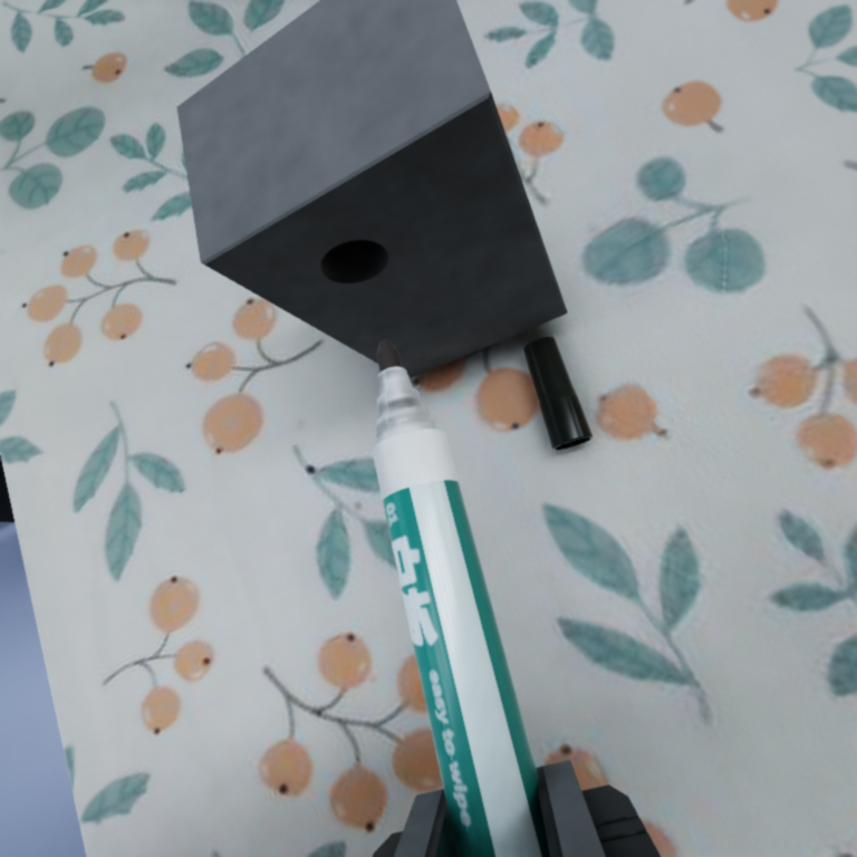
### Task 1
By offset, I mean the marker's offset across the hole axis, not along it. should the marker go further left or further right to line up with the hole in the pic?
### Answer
further left
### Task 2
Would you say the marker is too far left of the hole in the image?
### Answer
No
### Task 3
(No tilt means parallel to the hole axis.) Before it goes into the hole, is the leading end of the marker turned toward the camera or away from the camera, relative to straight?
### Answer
away
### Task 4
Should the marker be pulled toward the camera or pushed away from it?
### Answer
pushed
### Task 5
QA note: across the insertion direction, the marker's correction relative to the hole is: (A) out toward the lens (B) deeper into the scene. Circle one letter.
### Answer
B
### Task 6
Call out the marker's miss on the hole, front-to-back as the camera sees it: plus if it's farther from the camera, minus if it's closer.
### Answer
-7 mm
